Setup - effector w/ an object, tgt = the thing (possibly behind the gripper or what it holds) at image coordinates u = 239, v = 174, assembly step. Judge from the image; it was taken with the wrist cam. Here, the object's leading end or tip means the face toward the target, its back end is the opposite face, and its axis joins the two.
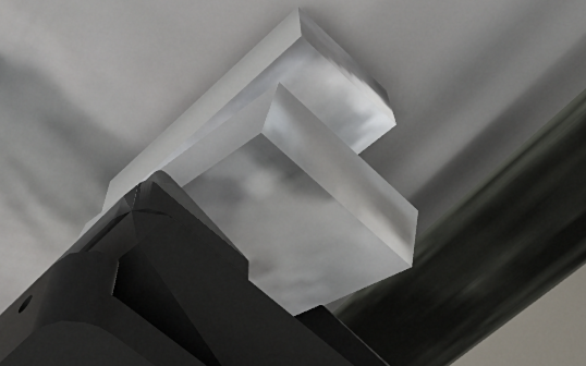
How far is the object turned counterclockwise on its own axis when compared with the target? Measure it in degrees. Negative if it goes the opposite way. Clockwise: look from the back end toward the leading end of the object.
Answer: 0.6
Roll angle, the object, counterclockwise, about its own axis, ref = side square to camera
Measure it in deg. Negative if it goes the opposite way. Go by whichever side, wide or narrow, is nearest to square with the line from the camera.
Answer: -29.4
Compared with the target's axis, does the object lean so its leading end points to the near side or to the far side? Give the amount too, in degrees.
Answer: 9.0° to the near side
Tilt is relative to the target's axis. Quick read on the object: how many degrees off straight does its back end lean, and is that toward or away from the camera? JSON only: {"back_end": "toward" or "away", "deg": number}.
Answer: {"back_end": "away", "deg": 9.0}
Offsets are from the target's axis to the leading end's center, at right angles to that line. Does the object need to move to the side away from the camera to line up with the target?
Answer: No
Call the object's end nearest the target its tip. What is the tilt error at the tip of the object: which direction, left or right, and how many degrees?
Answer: Right, 12.5°
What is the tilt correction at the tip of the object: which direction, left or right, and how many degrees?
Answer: Left, 12.5°
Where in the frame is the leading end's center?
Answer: (235, 217)
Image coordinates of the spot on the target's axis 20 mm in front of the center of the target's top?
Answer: (238, 219)
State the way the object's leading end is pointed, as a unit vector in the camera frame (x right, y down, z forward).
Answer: [0.29, -0.66, 0.69]
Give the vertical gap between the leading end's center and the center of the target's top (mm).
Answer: 17.3
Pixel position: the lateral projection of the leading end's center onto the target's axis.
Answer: (238, 212)
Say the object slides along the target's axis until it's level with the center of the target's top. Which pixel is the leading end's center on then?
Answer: (237, 179)
